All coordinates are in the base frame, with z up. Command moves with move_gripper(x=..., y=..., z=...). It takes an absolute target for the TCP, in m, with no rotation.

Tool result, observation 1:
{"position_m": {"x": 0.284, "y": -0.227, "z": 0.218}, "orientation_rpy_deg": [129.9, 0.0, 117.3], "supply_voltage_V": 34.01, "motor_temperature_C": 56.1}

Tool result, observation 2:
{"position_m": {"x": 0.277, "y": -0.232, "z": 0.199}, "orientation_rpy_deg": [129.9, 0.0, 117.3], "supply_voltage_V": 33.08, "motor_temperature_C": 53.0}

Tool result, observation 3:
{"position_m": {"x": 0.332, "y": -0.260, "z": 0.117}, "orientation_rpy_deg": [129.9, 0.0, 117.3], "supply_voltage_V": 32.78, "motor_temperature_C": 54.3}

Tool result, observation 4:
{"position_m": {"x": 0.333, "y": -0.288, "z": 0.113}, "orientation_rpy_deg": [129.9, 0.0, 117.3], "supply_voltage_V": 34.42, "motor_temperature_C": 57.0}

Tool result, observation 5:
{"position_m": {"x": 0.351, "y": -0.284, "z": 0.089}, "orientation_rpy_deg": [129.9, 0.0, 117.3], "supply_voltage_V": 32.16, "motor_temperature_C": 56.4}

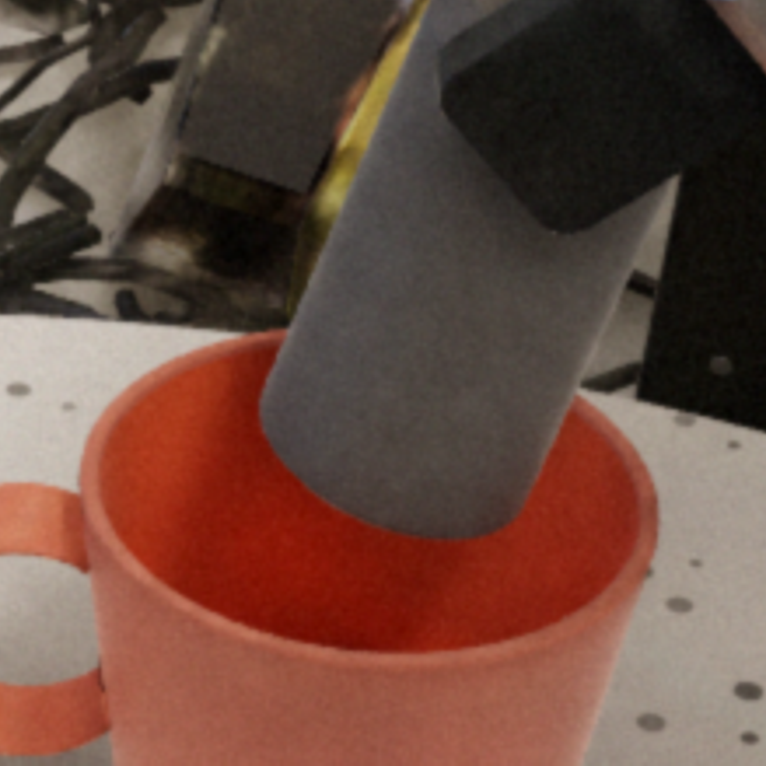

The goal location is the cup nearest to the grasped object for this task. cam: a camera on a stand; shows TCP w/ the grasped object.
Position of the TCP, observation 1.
{"x": 0.284, "y": -0.227, "z": 0.218}
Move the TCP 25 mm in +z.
move_gripper(x=0.351, y=-0.284, z=0.114)
